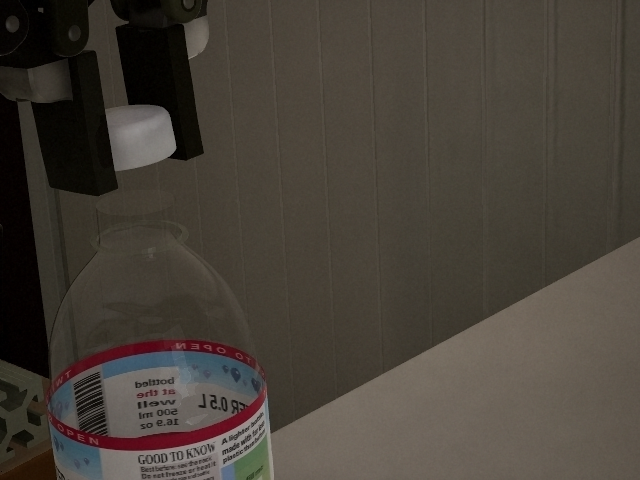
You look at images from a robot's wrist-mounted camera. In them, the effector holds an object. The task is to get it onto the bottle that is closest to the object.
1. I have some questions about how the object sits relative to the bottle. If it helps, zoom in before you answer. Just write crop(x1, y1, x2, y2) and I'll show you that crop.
crop(60, 80, 230, 250)
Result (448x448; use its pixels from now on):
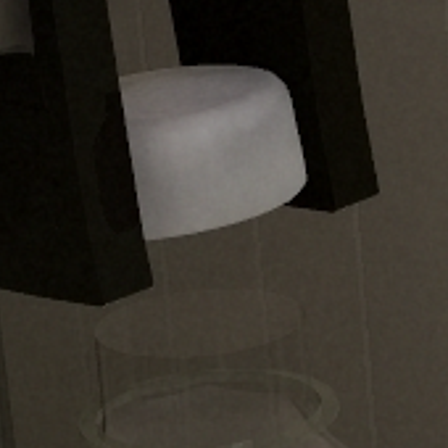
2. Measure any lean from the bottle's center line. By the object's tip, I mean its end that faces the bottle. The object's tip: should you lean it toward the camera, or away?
away
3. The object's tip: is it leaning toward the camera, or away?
toward
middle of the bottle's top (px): (200, 322)
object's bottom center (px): (173, 203)
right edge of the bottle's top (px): (306, 312)
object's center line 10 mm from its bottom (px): (157, 111)
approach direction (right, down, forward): [0.05, 0.94, 0.35]
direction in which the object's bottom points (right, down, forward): [0.13, 0.94, 0.32]
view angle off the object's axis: 76°
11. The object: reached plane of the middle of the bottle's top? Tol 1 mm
no
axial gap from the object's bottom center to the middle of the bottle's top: 13.0 mm
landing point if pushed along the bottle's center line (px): (185, 319)
